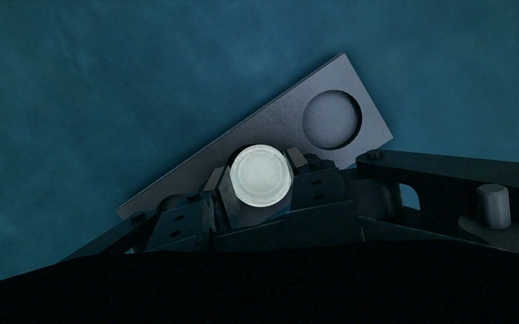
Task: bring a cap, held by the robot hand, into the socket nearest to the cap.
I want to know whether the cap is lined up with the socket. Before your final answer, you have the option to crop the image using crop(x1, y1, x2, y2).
crop(210, 100, 360, 250)
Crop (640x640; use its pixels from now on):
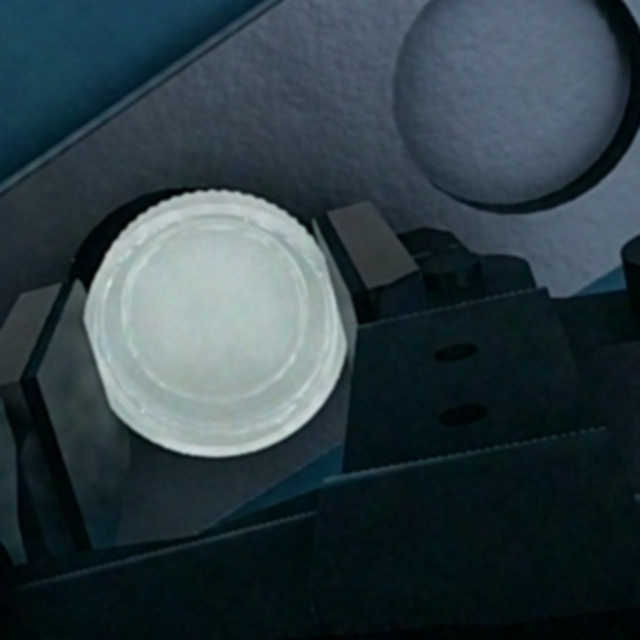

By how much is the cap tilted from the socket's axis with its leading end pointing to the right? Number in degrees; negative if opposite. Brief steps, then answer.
Leading end at [214, 306]
10 mm back along its center line: [215, 330]
If it were straight, that would be at [215, 331]
The difference has a component of 0.2 px to the right
At about 8.85 px/mm, that's 0.2 / 8.85 = 0.0 mm
Its tail end leans asin(0.0 / 10) = 0° that way
Final answer: 0

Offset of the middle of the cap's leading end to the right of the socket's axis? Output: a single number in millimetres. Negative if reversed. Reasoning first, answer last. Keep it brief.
Leading end at [214, 306], socket at [187, 309]
Gap along the axis ≈ 0.7 mm
Pushed straight in, it lands at [214, 305]
Its miss has a component of 27.3 px to the right
Scale that way ≈ 8.25 px/mm
Offset = 27.3 / 8.25 = 3.3 mm
Final answer: 3.3

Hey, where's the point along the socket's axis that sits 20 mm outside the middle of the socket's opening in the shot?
[185, 362]

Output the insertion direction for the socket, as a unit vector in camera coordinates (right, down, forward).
[-0.01, -0.25, 0.97]

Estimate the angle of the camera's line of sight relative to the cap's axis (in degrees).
16°

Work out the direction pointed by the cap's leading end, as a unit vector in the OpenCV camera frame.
[-0.01, -0.24, 0.97]
